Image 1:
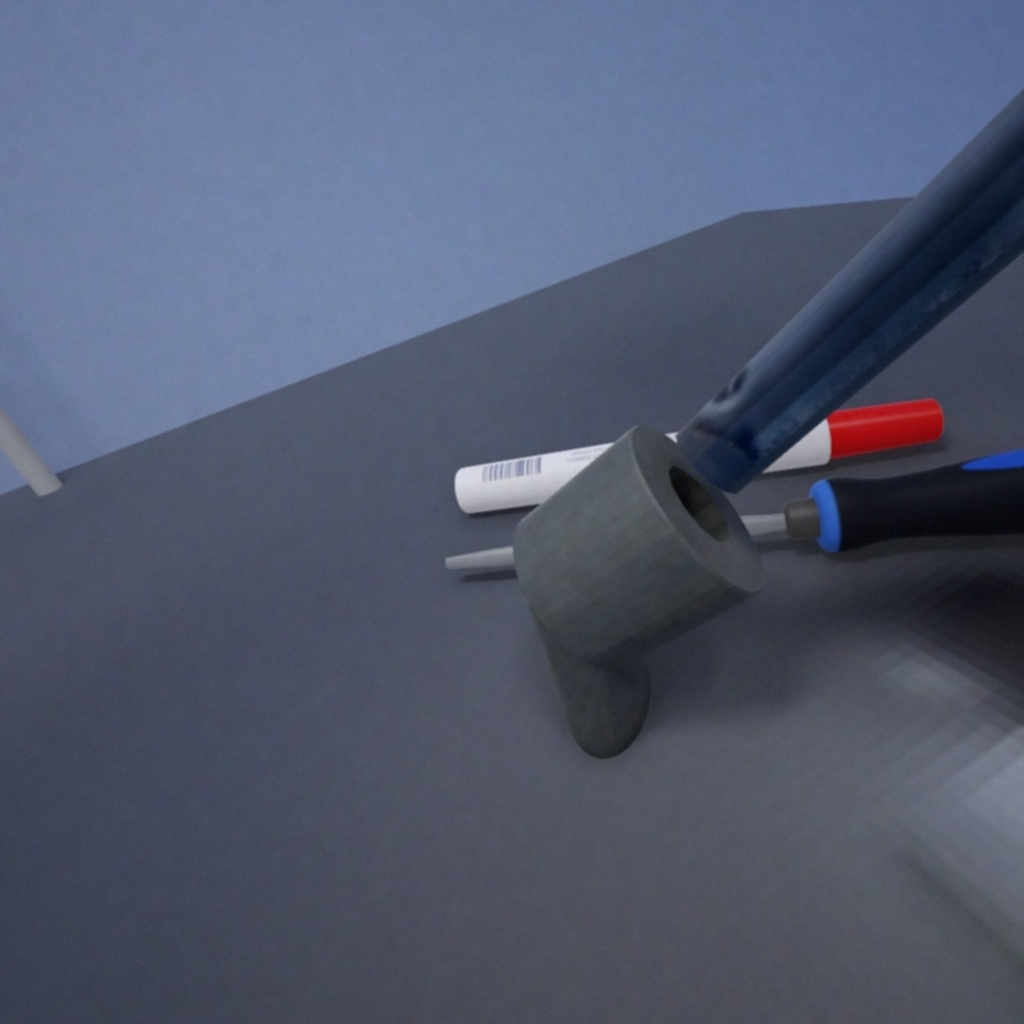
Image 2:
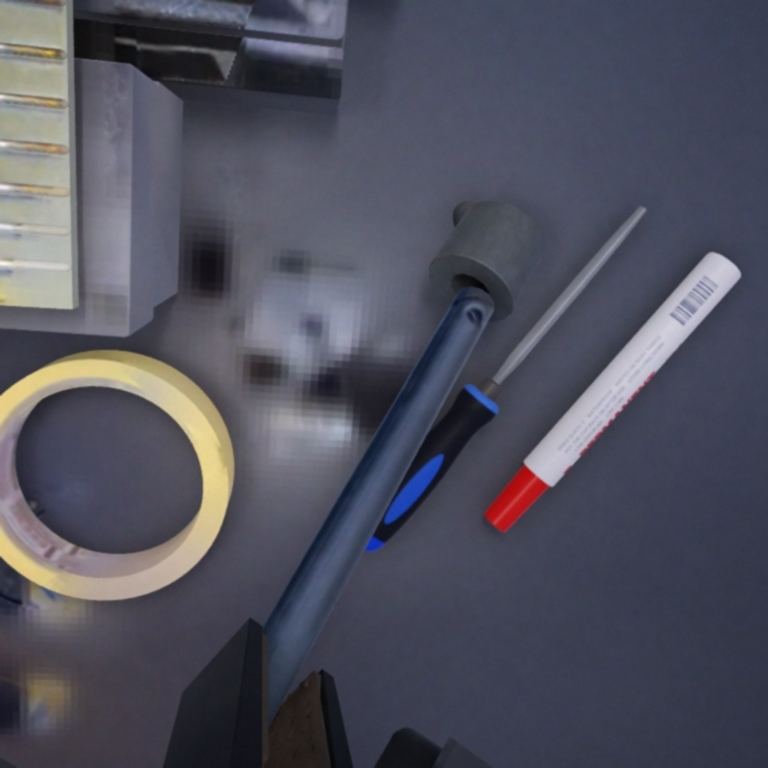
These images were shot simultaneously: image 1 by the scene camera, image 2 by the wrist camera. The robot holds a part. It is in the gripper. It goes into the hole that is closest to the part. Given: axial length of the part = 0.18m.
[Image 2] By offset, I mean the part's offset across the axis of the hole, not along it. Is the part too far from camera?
No

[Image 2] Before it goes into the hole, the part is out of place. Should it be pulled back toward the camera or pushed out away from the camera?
Pushed out

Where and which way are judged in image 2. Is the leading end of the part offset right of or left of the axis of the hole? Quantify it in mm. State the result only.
Right, 4 mm

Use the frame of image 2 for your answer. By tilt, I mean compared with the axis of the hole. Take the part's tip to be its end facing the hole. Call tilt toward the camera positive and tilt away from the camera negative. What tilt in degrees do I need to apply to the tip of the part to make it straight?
+7°

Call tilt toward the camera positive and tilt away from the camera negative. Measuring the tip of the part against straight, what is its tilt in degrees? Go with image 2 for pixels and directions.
-7°

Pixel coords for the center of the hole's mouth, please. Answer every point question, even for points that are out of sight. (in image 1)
(699, 503)

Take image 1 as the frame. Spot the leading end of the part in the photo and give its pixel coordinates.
(707, 462)

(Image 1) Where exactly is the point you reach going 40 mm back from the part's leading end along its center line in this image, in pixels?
(939, 249)

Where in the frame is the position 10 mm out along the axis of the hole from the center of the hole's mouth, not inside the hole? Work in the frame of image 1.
(751, 468)

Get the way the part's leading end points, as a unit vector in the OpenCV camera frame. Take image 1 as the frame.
[-0.55, 0.63, 0.55]

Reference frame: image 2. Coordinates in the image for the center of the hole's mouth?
(470, 289)

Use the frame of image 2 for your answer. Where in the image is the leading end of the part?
(475, 301)

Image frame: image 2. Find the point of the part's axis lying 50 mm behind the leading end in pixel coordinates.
(417, 404)

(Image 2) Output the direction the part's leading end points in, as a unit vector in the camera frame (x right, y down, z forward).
[0.44, -0.72, 0.54]

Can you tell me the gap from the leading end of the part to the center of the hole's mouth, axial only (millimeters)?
5 mm

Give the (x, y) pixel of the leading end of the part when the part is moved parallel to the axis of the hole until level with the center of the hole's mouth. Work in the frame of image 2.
(482, 291)

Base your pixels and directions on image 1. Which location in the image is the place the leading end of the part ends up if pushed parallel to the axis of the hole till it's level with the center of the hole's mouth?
(683, 479)
